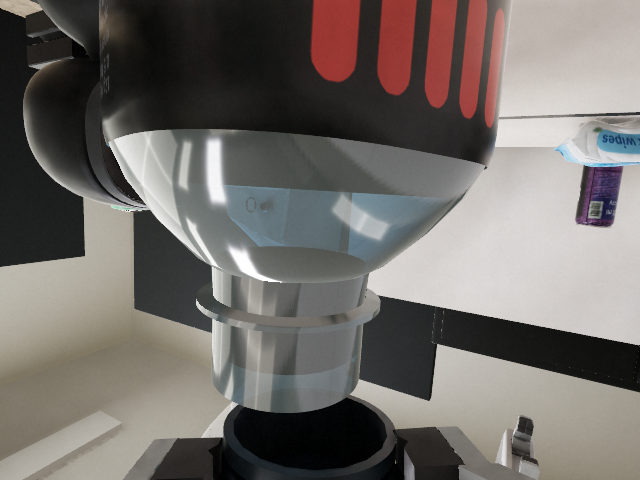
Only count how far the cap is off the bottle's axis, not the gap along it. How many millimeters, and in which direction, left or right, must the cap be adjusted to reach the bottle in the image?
6 mm, left
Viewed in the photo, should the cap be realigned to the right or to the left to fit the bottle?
Left
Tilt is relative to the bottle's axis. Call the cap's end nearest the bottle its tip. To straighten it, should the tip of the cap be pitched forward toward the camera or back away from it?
The tip should be pitched forward toward the camera.
